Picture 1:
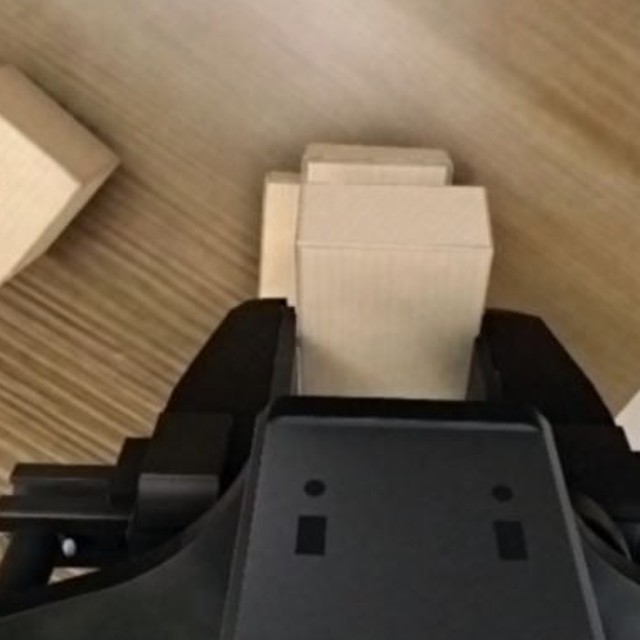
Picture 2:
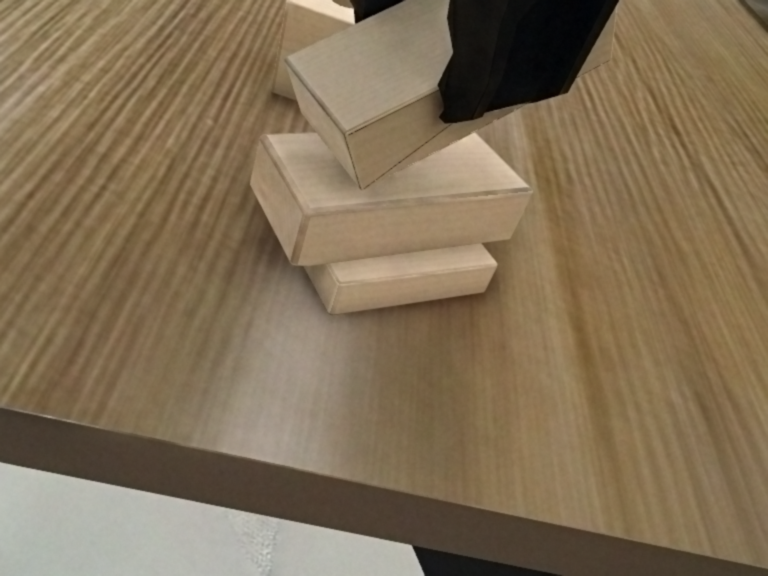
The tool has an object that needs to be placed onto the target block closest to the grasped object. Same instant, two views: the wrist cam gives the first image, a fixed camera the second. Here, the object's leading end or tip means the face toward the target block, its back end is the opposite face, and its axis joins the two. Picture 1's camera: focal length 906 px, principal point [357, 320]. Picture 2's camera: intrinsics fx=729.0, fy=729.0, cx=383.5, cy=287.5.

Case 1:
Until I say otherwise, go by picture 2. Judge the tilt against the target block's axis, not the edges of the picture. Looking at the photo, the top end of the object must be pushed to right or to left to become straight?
right
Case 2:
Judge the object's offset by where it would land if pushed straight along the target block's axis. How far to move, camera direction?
2 mm toward the camera.
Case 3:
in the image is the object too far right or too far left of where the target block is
too far right
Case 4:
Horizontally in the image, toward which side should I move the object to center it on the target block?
The left.
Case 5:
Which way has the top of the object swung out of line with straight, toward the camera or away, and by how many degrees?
Toward the camera, 19°
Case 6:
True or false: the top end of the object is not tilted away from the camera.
True
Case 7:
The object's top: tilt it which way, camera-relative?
Away from the camera.
